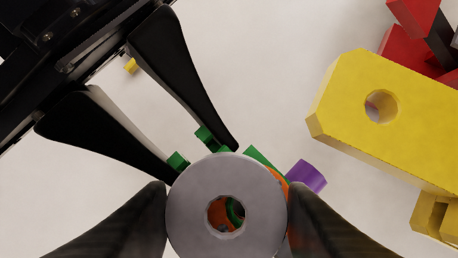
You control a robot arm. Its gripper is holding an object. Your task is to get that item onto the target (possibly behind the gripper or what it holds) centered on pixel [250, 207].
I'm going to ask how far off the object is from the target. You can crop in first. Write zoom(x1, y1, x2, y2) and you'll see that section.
zoom(140, 48, 350, 258)
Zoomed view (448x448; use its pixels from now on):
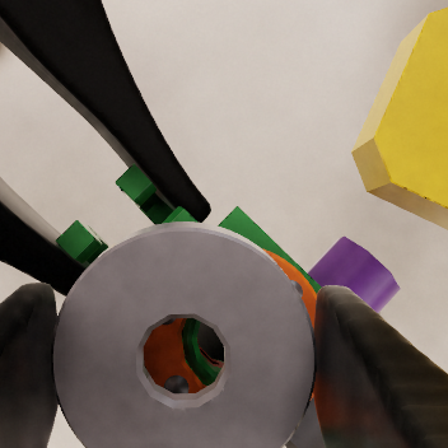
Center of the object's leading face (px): (184, 342)
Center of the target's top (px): (234, 339)
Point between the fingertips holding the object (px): (183, 325)
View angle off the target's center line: 7°
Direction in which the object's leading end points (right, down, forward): [0.01, -0.03, 1.00]

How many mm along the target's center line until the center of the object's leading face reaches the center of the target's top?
Unclear when looking along the axis: probably 3 to 17 mm. A side view would help.
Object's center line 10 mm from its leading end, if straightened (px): (184, 348)
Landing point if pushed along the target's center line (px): (184, 338)

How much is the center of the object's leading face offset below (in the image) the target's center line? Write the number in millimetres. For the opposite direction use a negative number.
0

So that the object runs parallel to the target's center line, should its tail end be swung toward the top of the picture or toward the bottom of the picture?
Up

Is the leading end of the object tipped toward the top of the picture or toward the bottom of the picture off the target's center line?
Up
